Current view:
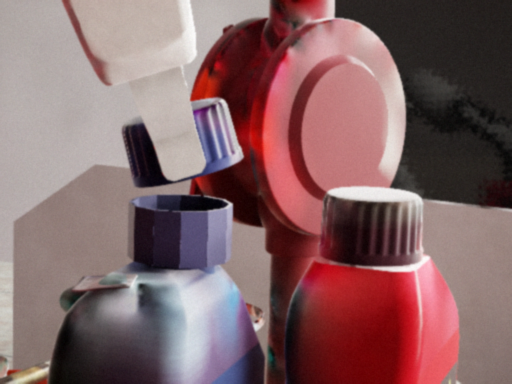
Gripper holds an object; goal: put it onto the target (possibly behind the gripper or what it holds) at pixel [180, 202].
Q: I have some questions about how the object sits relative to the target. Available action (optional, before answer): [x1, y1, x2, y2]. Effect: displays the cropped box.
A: [80, 60, 260, 240]
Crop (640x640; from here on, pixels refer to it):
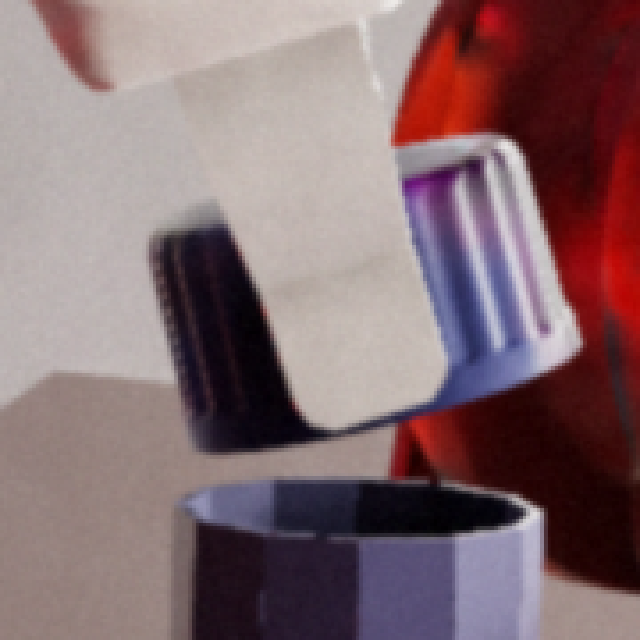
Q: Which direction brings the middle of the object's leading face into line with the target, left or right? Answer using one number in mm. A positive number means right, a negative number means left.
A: -3
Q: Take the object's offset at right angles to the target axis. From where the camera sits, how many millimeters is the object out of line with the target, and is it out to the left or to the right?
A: 3 mm, to the right
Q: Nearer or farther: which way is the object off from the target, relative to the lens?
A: Farther
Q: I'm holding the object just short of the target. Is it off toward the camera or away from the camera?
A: It's off away from the camera.
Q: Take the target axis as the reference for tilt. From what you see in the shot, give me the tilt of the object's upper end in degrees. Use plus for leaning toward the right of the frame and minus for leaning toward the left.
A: -16°
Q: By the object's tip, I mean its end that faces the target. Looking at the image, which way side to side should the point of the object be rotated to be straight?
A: Left
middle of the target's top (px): (358, 507)
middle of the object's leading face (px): (385, 393)
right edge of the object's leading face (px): (581, 343)
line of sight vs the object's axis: 81°
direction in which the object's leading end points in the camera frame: [0.24, 0.95, 0.18]
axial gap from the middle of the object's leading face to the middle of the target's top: 10 mm
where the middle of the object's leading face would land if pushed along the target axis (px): (382, 477)
